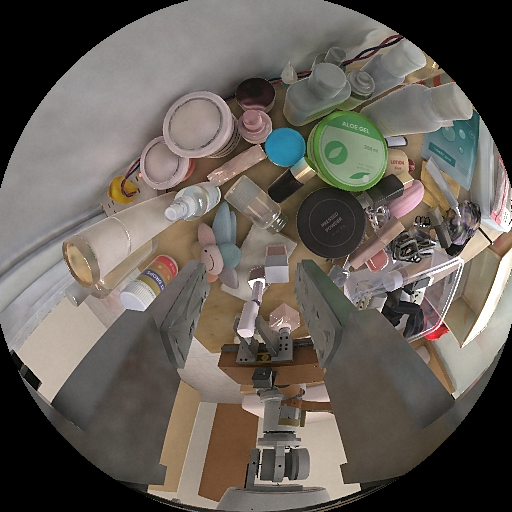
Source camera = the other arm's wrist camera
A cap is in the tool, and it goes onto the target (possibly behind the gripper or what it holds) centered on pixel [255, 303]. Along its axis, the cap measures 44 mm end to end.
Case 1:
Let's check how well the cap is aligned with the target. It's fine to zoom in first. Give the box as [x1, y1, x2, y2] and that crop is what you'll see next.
[220, 240, 320, 340]
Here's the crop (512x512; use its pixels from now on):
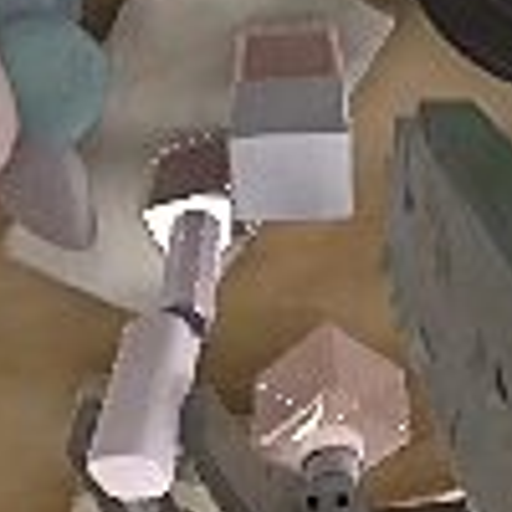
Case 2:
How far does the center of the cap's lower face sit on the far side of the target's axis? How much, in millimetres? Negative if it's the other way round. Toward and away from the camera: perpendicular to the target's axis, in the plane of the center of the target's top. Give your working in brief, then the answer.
Leading end at [162, 337], target at [183, 324]
Gap along the axis ≈ 3.0 mm
Pushed straight on, it lands at [163, 329]
Its miss has a component of 8.4 px away from the camera
Scale that way ≈ 2.92 px/mm
Offset = 8.4 / 2.92 = 2.9 mm
Final answer: +2.9
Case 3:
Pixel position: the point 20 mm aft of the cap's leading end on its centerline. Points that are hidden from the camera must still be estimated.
[147, 398]
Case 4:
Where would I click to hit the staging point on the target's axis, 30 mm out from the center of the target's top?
[171, 414]
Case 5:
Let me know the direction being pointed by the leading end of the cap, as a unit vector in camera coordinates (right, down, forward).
[0.15, -0.49, 0.86]
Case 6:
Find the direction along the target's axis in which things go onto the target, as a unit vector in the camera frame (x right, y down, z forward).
[0.09, -0.47, 0.88]
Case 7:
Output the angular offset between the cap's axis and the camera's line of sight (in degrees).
47
